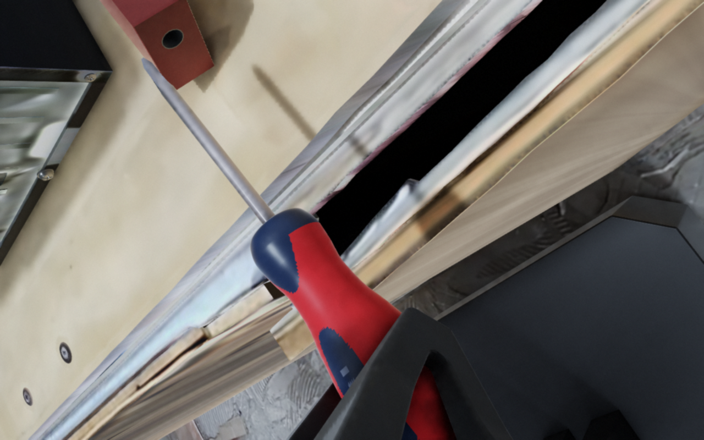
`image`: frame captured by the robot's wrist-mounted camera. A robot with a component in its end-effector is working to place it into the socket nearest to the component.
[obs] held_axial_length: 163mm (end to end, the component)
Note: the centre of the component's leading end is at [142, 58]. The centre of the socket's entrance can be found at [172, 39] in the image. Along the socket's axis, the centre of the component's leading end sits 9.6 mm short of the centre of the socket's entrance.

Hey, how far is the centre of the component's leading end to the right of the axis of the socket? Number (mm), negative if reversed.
-12.1
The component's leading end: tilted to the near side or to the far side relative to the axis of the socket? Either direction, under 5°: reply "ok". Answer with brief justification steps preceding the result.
Leading end at [142, 58]
50 mm back along its center line: [229, 169]
If it were straight, that would be at [228, 168]
The difference has a component of 1.3 px to the far side
At about 1.56 px/mm, that's 1.3 / 1.56 = 0.8 mm
Its rear end leans asin(0.8 / 50) = 1° that way, so its leading end points to the near side
So: ok
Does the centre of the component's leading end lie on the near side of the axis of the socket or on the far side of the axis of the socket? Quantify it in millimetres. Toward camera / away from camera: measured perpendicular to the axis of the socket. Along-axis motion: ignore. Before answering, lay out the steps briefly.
Leading end at [142, 58], socket at [172, 39]
Gap along the axis ≈ 9.6 mm
Pushed straight in, it lands at [127, 39]
Its miss has a component of 26.4 px to the near side
Scale that way ≈ 2.14 px/mm
Offset = 26.4 / 2.14 = 12.3 mm
So: 12.3 mm to the near side
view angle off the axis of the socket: 50°
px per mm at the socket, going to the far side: 2.0
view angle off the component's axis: 51°
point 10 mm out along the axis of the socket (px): [188, 57]
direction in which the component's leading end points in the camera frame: [-0.62, -0.74, 0.25]
